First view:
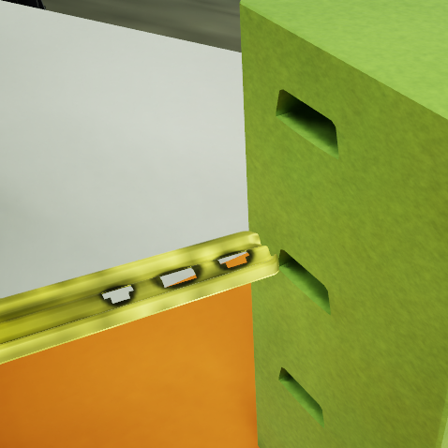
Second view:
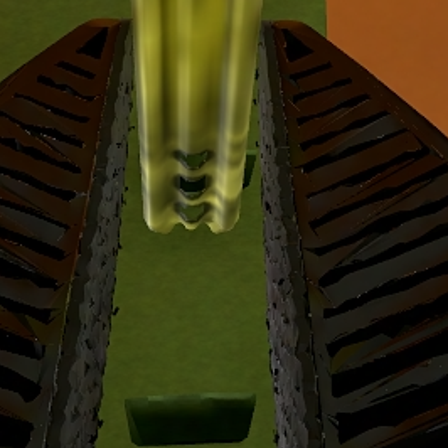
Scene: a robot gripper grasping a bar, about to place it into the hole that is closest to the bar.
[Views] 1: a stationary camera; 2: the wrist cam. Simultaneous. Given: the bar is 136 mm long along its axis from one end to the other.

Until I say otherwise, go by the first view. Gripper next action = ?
Tilt the bar's rear end 7 degrees down in the image, pivoting on its leading end. Move the bar 8.8 mm down in the image and 9.0 mm away from the camera. Then guide it straight in.
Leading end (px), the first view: x=266, y=247
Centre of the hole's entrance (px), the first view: x=303, y=279
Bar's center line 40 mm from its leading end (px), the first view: x=45, y=314
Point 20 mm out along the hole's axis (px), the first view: x=219, y=321
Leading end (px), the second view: x=191, y=227
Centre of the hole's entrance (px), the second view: x=196, y=170
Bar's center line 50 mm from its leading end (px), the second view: x=194, y=96
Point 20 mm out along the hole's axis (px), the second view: x=186, y=113
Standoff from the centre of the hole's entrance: 8.7 mm
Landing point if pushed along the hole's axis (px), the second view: x=196, y=249
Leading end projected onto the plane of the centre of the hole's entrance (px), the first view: x=303, y=231
